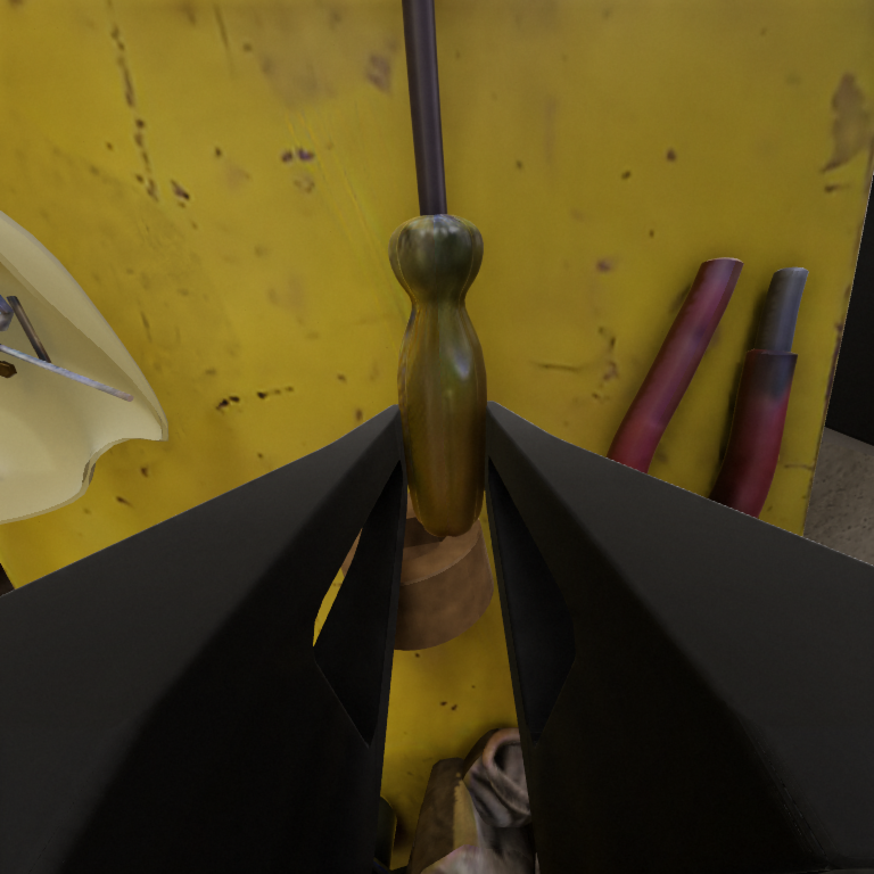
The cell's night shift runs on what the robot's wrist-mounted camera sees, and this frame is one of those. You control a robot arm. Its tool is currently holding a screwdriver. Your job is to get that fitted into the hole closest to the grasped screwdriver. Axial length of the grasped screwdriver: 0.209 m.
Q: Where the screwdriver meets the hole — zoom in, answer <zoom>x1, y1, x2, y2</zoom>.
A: <zoom>240, 260, 580, 600</zoom>
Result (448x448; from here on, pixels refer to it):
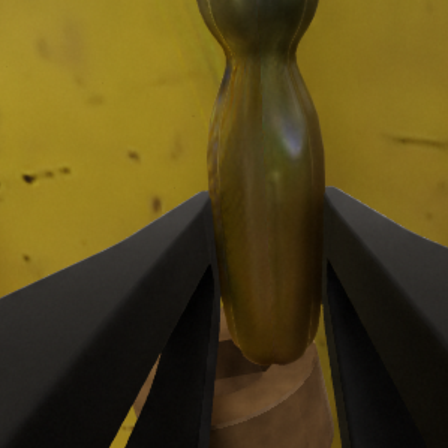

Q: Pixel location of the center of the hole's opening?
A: (223, 363)

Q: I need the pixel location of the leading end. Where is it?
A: (275, 348)

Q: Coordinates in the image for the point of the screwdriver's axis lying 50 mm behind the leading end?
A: (258, 103)

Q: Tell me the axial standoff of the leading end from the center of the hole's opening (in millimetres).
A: 2.3 mm

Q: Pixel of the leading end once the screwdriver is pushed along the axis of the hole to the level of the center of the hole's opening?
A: (277, 358)

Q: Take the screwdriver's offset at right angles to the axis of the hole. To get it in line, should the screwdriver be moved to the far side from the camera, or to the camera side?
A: To the far side from the camera, 4.3 mm.

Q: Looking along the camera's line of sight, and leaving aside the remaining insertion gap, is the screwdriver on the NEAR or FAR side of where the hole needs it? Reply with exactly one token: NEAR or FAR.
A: NEAR

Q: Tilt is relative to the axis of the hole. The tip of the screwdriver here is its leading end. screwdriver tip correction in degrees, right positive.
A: 7

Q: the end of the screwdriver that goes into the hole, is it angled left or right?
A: left

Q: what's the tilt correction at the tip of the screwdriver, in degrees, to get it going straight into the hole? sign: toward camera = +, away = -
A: +11°

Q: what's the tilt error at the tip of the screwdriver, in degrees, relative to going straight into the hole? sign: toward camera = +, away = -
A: -11°

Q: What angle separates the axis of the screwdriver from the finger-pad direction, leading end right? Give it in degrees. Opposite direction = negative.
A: +1

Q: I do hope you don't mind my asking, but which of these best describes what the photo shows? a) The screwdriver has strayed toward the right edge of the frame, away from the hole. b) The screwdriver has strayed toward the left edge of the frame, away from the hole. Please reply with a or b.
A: a

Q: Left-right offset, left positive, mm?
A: -11.3 mm
